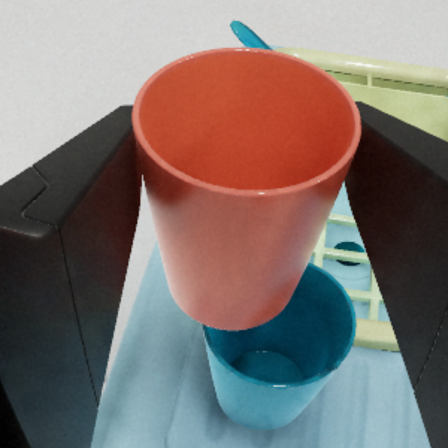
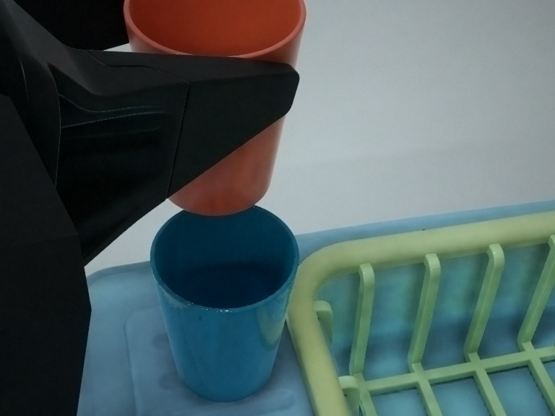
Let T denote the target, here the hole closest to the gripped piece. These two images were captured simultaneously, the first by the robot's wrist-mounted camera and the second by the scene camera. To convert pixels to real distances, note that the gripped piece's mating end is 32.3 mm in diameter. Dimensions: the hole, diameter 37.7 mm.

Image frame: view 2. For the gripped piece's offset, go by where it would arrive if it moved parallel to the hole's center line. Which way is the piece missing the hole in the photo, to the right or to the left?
It's missing it to the left.
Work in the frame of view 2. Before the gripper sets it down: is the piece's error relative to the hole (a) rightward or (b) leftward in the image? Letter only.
b
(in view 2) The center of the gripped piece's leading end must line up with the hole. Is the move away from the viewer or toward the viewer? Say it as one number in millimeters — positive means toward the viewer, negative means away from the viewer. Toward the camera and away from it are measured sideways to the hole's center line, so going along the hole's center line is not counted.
13.5
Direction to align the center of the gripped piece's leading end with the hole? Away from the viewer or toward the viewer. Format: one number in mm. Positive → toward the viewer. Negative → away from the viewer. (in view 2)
13.5
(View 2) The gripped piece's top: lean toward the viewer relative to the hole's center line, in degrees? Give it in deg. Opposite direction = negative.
1
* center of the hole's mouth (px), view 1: (280, 317)
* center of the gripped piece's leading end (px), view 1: (231, 277)
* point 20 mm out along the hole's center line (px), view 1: (289, 277)
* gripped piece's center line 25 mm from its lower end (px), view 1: (238, 211)
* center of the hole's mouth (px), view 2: (225, 252)
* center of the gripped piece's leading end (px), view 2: (214, 176)
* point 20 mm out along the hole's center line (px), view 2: (224, 200)
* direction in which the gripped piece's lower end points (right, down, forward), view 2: [-0.06, 0.69, 0.72]
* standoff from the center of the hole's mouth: 15.9 mm
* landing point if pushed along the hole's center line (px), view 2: (215, 217)
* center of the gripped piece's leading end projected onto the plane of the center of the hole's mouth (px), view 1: (228, 308)
